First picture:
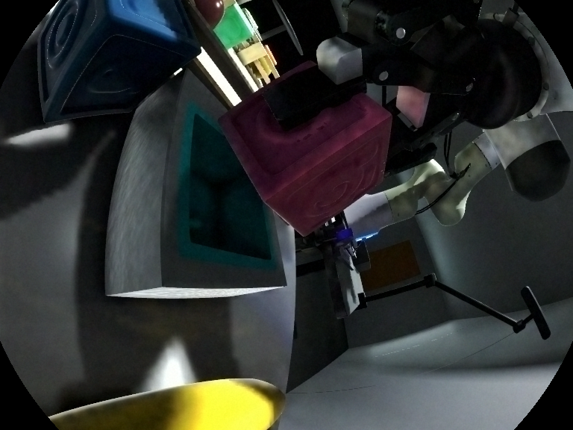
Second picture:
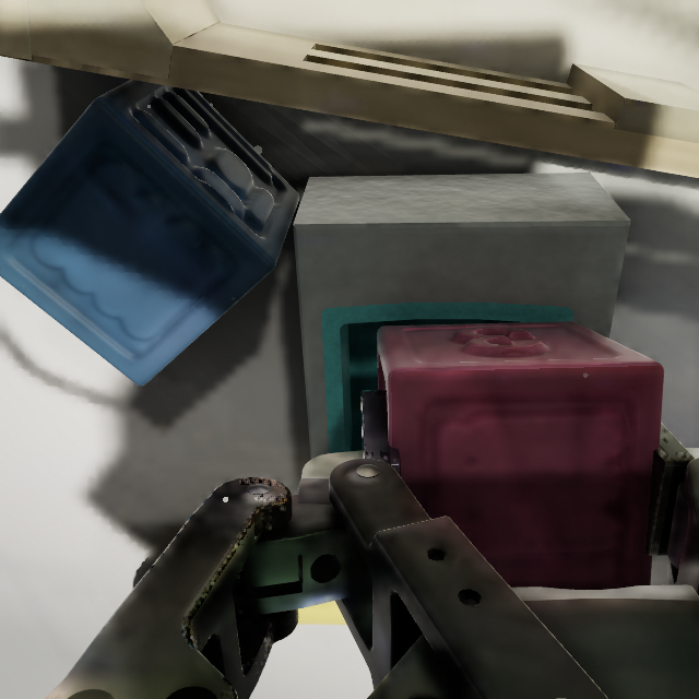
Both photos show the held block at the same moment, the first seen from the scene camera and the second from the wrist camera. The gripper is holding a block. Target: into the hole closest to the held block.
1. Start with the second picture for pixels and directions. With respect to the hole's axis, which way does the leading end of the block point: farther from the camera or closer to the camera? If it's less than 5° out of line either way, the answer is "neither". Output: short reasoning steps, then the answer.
Leading end at (475, 418)
50 mm back along its center line: (520, 491)
If it were straight, that would be at (500, 560)
The difference has a component of 56.3 px closer to the camera
At about 3.54 px/mm, that's 56.3 / 3.54 = 15.9 mm
Its tail end leans asin(15.9 / 50) = 19° that way, so its leading end points farther from the camera
Answer: Farther
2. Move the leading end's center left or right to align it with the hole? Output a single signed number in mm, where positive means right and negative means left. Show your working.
Leading end at (475, 418), hole at (441, 408)
Gap along the axis ≈ 10.5 mm
Pushed straight in, it lands at (471, 396)
Its miss has a component of 31.1 px right
Scale that way ≈ 3.52 px/mm
Offset = 31.1 / 3.52 = 8.8 mm
Answer: -8.8
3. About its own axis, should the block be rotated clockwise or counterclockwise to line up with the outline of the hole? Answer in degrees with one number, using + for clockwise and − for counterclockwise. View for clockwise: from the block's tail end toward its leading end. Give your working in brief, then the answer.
Across its leading end, its midline runs from (378, 421) to (572, 416)
Matched to the hole, that would run from (378, 420) to (572, 416)
So it's rolled about 0°
Answer: 0
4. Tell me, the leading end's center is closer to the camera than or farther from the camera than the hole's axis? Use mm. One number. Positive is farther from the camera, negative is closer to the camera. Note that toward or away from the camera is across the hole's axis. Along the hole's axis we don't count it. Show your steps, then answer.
The second picture: leading end at (475, 418), hole at (441, 408)
The first picture: leading end at (261, 181), hole at (234, 190)
Let g be the gap along the axis, d the offset away from the second picture's camera, and s the offset to the right in the second picture
s ≈ 8.8 mm
In the second picture it looks 3.5 mm out along the axis: 0.58 g + 0.81 d - 0.03 s = 3.5
In the first picture it looks 13.6 mm out along the axis: 0.89 g - 0.19 d + 0.42 s = 13.6
Solving: g = 10.5 mm, d = -2.9 mm
Answer: -2.9
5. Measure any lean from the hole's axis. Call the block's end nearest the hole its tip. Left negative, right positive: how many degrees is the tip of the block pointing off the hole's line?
-7°
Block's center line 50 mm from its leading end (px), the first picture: (345, 124)
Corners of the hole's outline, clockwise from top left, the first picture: (195, 109), (256, 166), (272, 260), (189, 242)
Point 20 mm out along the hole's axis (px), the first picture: (273, 174)
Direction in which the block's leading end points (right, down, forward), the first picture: [-0.82, 0.57, 0.09]
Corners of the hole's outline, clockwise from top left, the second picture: (339, 319), (554, 318), (531, 487), (346, 485)
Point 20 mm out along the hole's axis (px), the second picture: (446, 453)
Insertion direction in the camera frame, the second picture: [0.05, -0.51, 0.86]
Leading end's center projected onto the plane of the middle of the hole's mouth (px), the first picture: (243, 189)
